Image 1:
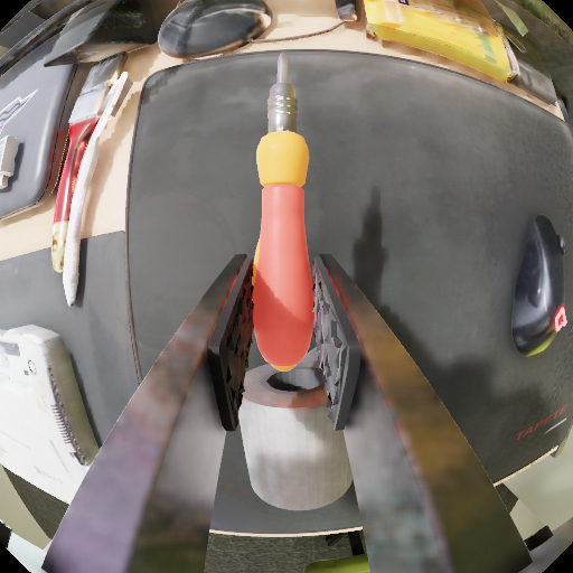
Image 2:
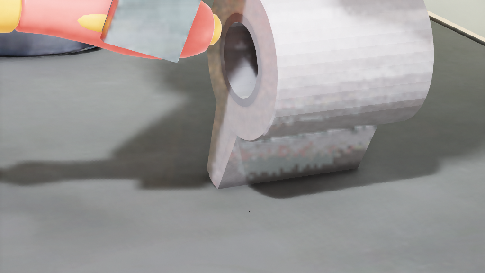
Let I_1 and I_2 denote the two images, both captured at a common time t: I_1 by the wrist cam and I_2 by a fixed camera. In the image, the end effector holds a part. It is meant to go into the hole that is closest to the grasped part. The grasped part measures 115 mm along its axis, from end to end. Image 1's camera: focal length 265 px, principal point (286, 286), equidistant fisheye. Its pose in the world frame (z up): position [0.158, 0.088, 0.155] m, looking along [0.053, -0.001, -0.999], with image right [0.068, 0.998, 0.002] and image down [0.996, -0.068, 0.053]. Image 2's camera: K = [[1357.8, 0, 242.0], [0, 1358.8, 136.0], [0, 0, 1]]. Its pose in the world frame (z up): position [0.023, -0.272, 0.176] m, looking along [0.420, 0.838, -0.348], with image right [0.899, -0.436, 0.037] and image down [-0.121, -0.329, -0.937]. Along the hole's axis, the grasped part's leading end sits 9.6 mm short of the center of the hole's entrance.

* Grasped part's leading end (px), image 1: (283, 368)
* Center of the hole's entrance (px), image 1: (295, 379)
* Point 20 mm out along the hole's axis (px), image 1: (292, 333)
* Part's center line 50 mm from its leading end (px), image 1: (282, 227)
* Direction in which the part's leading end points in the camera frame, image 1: [0.00, 0.97, 0.23]
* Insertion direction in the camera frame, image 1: [0.07, 1.00, 0.05]
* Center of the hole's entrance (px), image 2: (240, 60)
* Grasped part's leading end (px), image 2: (219, 30)
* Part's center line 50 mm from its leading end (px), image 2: (60, 12)
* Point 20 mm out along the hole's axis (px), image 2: (181, 66)
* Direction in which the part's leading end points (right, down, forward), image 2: [0.90, 0.07, 0.42]
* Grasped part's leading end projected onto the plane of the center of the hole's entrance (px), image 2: (247, 27)
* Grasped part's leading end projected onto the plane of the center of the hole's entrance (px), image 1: (285, 391)
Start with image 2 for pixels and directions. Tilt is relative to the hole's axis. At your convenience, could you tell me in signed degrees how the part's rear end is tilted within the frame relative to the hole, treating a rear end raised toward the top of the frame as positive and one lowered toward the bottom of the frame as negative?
+10.8°
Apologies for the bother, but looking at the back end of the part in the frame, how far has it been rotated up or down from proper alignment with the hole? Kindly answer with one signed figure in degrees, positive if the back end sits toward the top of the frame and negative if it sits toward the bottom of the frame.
+10.8°
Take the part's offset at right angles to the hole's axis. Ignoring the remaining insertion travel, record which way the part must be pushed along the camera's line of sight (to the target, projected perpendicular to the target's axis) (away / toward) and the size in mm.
Away, 7.6 mm
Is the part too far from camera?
No
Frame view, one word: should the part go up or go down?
down
